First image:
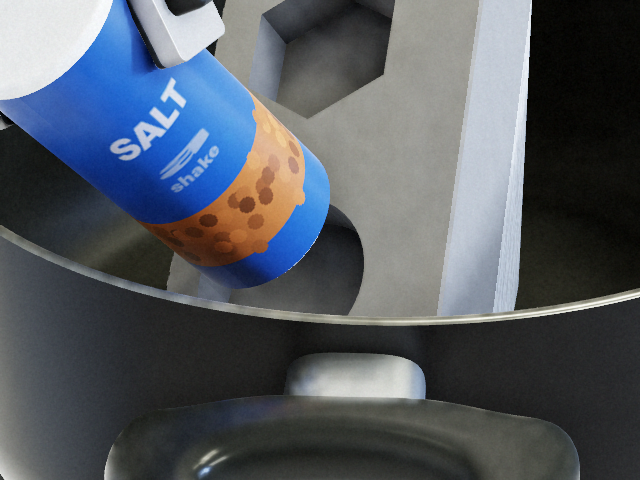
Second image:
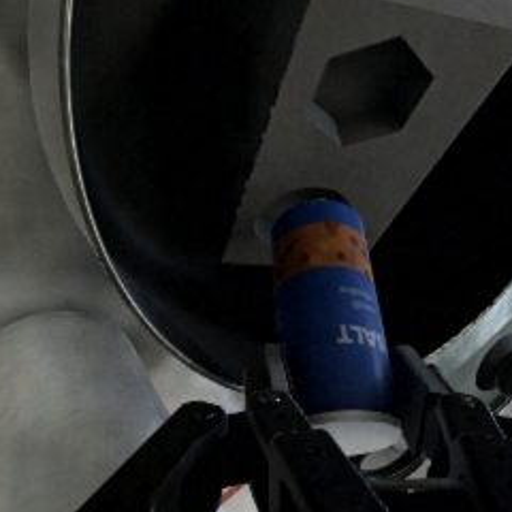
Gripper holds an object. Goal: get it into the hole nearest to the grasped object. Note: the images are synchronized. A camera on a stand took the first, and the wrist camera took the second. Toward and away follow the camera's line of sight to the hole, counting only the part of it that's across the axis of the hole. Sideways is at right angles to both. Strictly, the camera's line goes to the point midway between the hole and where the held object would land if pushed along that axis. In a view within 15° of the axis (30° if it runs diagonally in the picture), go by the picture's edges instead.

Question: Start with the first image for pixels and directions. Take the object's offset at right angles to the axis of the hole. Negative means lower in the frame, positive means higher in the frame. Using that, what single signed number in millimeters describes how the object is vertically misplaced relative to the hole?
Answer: +7.5 mm
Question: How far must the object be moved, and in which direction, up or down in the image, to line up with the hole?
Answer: 7.5 mm down
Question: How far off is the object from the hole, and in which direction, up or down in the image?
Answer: 7.5 mm up
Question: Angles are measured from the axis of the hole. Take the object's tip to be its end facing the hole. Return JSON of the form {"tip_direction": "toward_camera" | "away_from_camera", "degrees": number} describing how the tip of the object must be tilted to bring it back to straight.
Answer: {"tip_direction": "away_from_camera", "degrees": 6}
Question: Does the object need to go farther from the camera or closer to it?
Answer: Closer to the camera, by 6.5 mm.
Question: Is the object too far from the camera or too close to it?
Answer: Too far from the camera, by 6.5 mm.
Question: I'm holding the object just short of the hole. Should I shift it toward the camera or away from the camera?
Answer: I should shift it toward the camera.
